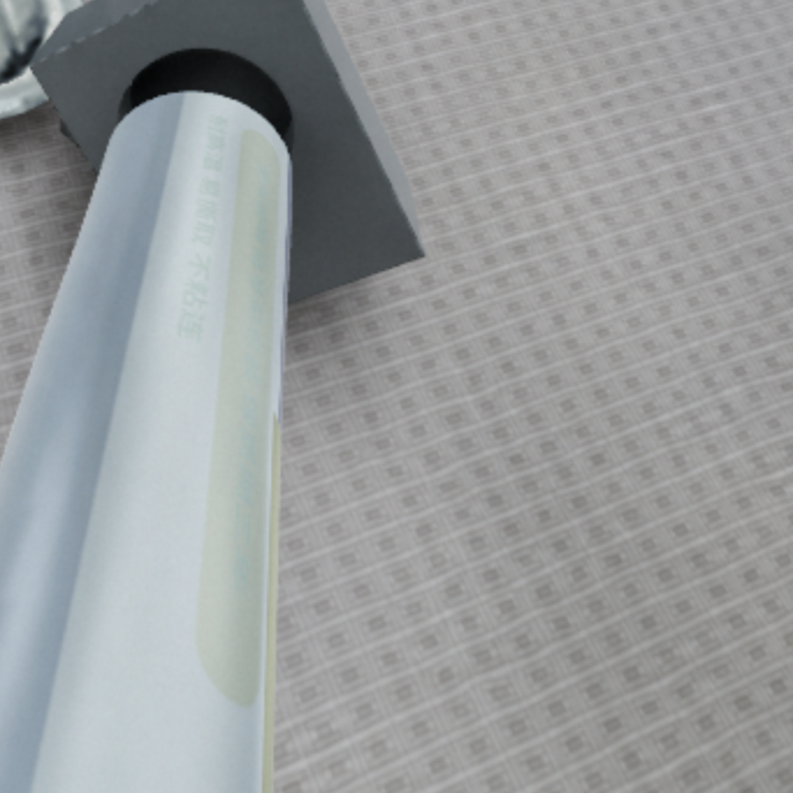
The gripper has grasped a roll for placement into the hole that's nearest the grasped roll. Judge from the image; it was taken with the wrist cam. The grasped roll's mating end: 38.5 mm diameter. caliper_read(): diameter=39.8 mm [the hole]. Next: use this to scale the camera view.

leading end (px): x=197, y=168
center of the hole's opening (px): x=204, y=133
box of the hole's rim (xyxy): [116, 48, 294, 209]
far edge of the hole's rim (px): x=187, y=208
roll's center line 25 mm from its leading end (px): x=185, y=243
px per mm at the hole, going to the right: 4.5
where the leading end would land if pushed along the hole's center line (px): x=205, y=133
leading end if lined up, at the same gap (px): x=196, y=168
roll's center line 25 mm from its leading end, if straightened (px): x=184, y=230
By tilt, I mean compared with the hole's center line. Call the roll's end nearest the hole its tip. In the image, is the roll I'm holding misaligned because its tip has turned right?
No
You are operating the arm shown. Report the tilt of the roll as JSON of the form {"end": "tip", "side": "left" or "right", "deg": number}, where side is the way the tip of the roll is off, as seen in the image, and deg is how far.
{"end": "tip", "side": "left", "deg": 2}
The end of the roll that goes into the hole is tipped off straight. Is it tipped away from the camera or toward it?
toward
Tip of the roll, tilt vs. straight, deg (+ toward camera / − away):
7°
